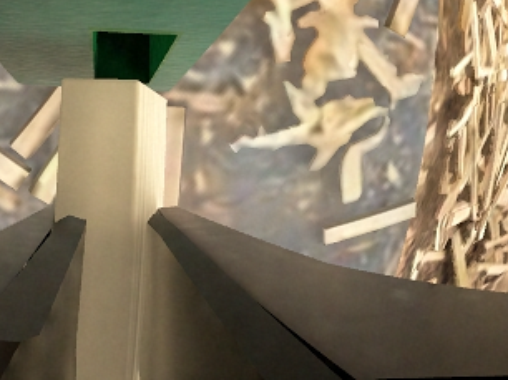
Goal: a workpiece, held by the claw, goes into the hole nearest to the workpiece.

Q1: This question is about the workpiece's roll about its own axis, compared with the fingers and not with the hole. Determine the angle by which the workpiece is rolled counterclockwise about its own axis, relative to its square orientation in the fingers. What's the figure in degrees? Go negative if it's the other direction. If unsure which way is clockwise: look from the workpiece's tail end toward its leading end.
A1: +12.8
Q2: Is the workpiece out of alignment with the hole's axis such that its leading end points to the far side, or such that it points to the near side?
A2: Near side
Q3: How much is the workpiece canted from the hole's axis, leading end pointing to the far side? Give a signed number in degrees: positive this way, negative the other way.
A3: -4.3
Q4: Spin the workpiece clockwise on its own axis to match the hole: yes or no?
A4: Yes
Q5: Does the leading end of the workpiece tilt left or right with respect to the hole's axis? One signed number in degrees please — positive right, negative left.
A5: -0.5
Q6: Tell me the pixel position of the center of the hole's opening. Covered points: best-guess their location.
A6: (126, 63)
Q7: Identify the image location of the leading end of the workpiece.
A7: (125, 90)
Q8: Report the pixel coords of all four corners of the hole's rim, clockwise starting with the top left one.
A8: (92, 30), (178, 34), (148, 84), (93, 81)
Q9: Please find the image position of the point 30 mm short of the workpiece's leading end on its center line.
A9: (114, 315)
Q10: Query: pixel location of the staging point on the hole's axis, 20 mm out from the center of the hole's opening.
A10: (119, 218)
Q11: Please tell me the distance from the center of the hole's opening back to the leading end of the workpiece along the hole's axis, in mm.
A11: 3.6 mm
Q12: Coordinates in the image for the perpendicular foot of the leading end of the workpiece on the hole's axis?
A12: (125, 91)
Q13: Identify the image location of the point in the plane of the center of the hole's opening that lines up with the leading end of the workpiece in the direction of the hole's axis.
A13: (126, 63)
